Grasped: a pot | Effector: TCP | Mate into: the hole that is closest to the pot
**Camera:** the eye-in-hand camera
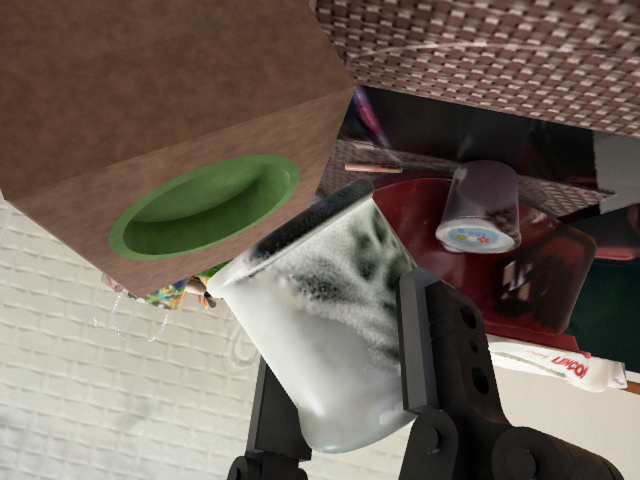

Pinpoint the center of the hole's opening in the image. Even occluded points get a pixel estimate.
(212, 213)
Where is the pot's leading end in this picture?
(287, 230)
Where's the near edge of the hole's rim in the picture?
(189, 179)
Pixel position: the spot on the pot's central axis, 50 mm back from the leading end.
(370, 353)
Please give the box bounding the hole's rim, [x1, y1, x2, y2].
[122, 163, 289, 254]
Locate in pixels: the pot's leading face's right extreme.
(364, 179)
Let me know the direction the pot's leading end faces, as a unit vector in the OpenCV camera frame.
[-0.56, -0.83, 0.00]
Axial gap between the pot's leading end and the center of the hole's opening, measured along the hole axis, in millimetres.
24.5 mm
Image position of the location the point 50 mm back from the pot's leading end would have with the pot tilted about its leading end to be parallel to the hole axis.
(356, 369)
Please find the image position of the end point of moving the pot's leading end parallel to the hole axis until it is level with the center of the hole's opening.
(256, 169)
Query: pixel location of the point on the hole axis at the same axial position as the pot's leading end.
(238, 269)
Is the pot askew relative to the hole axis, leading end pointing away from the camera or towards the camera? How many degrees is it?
towards, 11 deg
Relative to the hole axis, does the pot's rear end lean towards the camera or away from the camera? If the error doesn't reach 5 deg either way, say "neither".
away
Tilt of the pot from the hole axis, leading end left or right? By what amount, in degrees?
left, 9 deg
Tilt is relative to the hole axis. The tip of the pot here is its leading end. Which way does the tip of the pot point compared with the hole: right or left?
Left
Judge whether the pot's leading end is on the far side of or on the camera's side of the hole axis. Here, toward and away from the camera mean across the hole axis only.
camera's side
